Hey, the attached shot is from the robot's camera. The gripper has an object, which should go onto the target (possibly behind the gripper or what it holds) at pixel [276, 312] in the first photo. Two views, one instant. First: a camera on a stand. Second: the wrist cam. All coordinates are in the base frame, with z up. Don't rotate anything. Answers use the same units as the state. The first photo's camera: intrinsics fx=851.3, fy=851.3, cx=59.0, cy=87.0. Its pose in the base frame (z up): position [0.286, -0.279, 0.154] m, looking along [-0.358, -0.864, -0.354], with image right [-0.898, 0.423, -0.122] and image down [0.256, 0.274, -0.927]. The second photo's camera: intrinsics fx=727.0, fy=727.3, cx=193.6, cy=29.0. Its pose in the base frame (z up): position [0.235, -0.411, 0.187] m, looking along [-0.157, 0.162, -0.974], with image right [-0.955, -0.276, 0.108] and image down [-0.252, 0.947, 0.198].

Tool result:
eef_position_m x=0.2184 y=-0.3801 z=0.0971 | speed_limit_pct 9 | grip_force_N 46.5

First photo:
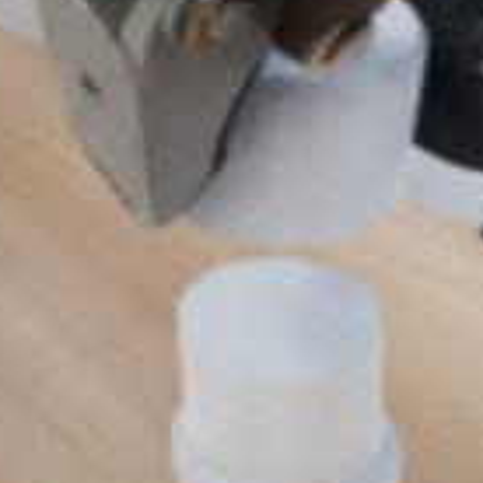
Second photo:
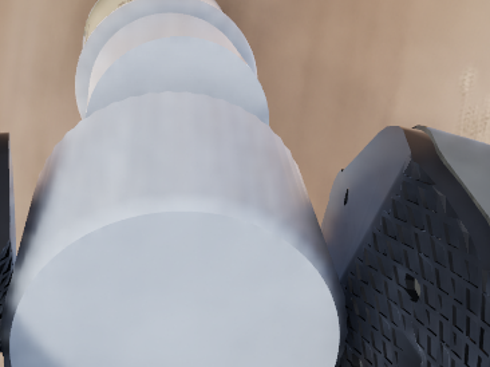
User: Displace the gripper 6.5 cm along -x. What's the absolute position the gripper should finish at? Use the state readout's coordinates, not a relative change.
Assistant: x=0.1534 y=-0.3801 z=0.0971
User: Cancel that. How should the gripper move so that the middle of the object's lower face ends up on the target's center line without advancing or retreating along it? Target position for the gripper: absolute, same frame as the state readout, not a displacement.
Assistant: x=0.2156 y=-0.3833 z=0.0971
